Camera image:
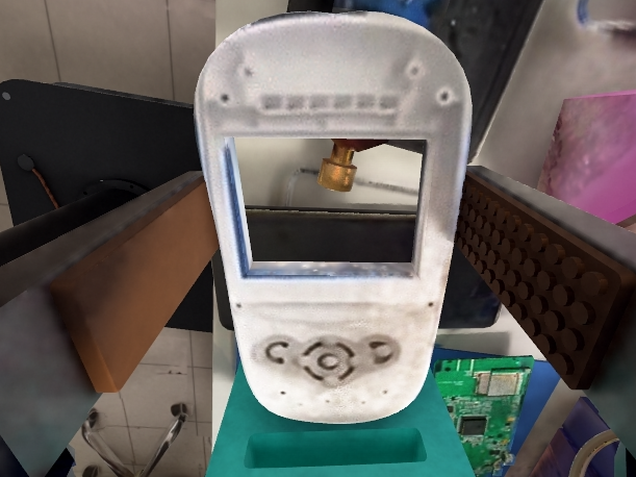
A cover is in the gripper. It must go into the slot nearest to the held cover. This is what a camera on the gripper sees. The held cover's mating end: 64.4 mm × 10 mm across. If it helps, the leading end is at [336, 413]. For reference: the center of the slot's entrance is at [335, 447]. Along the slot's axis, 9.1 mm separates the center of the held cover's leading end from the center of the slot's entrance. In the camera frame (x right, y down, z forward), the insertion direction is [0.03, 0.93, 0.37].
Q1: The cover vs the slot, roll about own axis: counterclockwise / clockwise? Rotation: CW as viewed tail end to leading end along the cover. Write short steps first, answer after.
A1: Across its leading end, its midline runs from [303, 414] to [369, 413]
Matched to the slot, that would run from [303, 414] to [369, 412]
So it's rolled about 2° clockwise
So: clockwise

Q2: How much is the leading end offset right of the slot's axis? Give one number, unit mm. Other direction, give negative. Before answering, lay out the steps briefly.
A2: Leading end at [336, 413], slot at [335, 447]
Gap along the axis ≈ 9.1 mm
Pushed straight in, it lands at [337, 430]
Its miss has a component of 2.4 px right
Scale that way ≈ 2.57 px/mm
Offset = 2.4 / 2.57 = 0.9 mm
So: 0.9

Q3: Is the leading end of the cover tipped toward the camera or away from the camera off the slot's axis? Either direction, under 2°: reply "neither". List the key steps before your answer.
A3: If it were straight, the cover would be seen about 37° from end-on
It's seen about 36° from end-on
Its tail end leans 37 - 36 = 1° toward the camera, so its leading end points away from the camera
So: neither

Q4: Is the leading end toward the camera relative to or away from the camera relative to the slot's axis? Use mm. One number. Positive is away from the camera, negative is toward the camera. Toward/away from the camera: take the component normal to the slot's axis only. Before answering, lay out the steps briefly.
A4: Leading end at [336, 413], slot at [335, 447]
Gap along the axis ≈ 9.1 mm
Pushed straight in, it lands at [337, 430]
Its miss has a component of 17.2 px away from the camera
Scale that way ≈ 2.56 px/mm
Offset = 17.2 / 2.56 = 6.7 mm
So: 6.7

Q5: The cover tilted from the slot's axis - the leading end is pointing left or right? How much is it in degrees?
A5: 0°

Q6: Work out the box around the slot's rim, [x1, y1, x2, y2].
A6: [242, 427, 429, 469]

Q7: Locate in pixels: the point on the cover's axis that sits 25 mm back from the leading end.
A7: [336, 365]

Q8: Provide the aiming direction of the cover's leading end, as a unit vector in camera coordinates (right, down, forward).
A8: [0.02, 0.92, 0.39]

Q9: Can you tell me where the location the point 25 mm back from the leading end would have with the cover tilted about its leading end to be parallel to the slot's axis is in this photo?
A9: [335, 364]
